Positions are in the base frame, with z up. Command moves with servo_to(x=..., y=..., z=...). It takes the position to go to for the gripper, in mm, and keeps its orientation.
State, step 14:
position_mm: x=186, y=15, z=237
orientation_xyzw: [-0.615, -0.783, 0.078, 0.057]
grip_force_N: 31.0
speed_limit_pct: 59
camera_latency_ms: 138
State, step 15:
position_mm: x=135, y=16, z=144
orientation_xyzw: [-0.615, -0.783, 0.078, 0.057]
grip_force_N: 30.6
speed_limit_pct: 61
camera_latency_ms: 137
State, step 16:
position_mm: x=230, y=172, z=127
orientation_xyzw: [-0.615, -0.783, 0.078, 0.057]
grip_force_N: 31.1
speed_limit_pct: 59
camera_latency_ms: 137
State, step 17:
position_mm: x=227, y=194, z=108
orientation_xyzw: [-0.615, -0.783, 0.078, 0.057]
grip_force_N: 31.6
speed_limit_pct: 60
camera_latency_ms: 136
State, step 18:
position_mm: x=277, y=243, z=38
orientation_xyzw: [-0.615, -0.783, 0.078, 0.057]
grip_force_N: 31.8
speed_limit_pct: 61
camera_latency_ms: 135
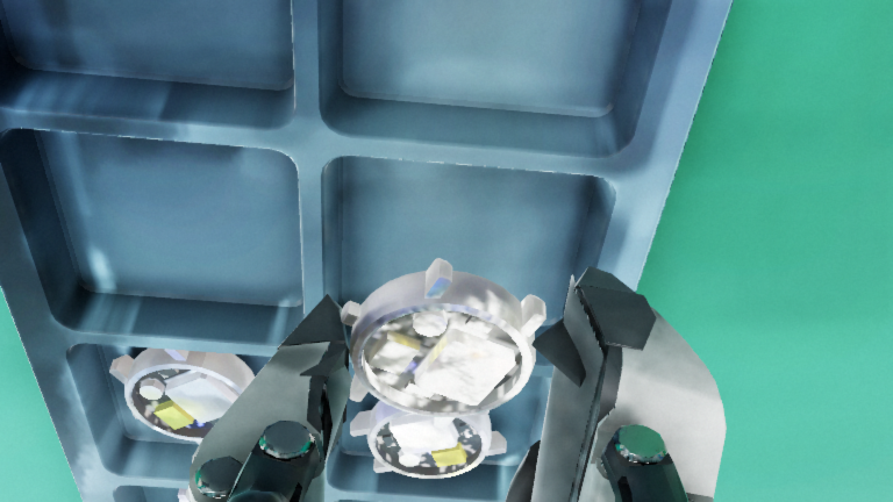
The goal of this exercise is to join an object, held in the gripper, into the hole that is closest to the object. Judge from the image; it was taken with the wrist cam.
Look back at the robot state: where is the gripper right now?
x=277, y=243, z=38
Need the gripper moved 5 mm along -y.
servo_to(x=277, y=238, z=38)
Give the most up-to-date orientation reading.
[-0.615, -0.783, 0.078, 0.057]
